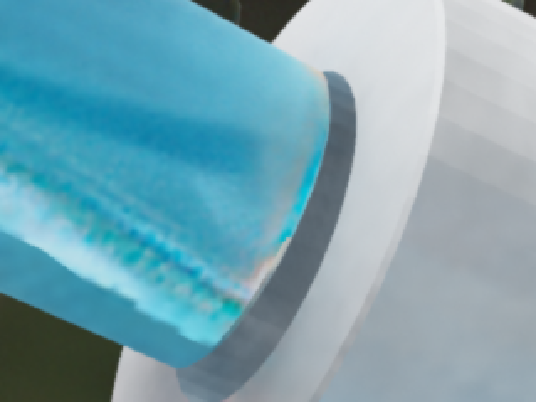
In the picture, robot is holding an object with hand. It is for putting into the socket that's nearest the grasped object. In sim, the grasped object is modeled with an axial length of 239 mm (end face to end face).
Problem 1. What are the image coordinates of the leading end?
[255, 217]
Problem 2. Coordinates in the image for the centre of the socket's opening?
[263, 233]
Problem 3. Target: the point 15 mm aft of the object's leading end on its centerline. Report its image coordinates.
[135, 161]
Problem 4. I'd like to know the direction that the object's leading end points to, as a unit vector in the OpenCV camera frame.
[0.80, 0.47, 0.37]
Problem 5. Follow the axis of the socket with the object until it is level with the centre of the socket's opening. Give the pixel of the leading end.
[264, 221]
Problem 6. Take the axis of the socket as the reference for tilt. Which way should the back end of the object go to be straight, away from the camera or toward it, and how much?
Toward the camera, 3 degrees.
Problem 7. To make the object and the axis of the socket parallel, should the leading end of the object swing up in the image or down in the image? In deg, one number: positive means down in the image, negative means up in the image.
-1
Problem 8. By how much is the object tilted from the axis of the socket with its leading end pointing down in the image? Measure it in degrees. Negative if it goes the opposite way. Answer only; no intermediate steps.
+1
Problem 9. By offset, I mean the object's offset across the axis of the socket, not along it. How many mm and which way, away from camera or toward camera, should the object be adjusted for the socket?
1.1 mm toward the camera.
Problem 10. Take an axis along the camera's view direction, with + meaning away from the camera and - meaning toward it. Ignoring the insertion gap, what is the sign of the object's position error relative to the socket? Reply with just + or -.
+
